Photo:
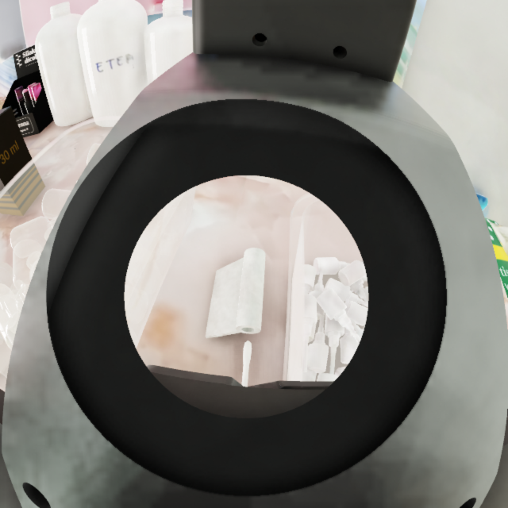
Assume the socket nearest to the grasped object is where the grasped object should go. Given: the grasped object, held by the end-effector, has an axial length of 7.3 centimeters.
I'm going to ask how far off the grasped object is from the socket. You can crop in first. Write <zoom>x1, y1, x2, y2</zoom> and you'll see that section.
<zoom>200, 300, 300, 400</zoom>
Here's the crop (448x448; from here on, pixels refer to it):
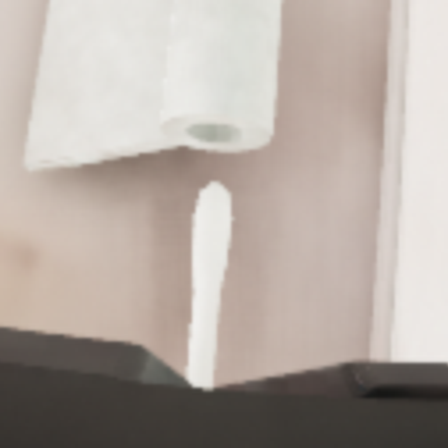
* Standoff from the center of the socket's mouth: 4.6 mm
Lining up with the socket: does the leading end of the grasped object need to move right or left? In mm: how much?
Left, 0.5 mm
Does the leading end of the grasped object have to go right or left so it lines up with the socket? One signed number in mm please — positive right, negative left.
-0.5
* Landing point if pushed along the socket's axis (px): [219, 147]
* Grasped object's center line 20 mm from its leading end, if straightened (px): [201, 352]
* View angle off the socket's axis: 71°
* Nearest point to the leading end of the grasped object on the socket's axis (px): [212, 171]
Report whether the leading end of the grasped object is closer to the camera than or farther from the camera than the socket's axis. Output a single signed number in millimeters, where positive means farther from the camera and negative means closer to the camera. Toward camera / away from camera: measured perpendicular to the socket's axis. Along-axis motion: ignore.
4.8
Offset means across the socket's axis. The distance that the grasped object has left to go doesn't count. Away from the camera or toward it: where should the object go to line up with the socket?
Toward it
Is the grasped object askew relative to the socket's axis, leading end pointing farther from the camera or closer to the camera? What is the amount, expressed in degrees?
0°
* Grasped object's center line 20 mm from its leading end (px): [202, 352]
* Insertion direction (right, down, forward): [0.07, -0.80, 0.59]
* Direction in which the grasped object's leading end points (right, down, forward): [0.07, -0.80, 0.59]
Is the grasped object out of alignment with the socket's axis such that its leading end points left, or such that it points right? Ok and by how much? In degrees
0°
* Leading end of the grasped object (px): [215, 184]
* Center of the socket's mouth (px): [216, 133]
